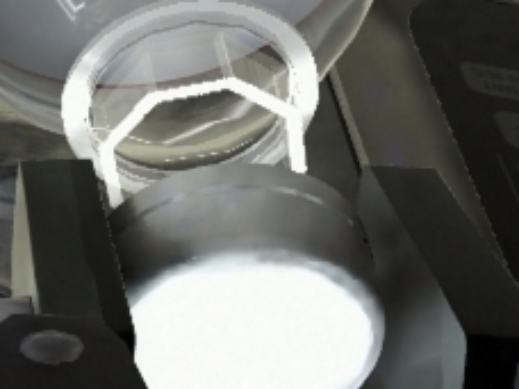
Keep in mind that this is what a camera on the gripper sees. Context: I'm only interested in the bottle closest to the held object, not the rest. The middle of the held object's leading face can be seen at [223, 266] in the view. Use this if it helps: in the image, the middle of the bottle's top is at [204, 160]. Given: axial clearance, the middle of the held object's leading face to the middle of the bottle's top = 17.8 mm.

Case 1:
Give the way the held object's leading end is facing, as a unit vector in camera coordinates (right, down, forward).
[-0.01, -0.61, 0.79]

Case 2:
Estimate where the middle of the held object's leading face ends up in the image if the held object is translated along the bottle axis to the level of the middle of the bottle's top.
[195, 147]

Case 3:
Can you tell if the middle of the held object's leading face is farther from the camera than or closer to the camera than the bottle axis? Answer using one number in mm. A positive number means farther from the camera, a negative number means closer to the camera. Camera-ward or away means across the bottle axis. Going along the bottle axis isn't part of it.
-2.2

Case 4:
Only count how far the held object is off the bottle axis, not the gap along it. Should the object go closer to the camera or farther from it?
Farther

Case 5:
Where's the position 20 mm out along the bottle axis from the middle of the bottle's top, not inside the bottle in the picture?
[236, 295]

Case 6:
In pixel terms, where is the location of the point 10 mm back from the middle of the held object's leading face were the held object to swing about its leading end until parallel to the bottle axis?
[241, 342]

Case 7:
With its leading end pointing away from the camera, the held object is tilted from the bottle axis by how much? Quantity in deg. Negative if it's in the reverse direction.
1

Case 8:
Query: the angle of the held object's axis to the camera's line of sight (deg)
46°

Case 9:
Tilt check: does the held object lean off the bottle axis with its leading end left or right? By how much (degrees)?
Right, 1°

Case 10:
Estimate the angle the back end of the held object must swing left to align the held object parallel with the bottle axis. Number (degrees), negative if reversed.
-1
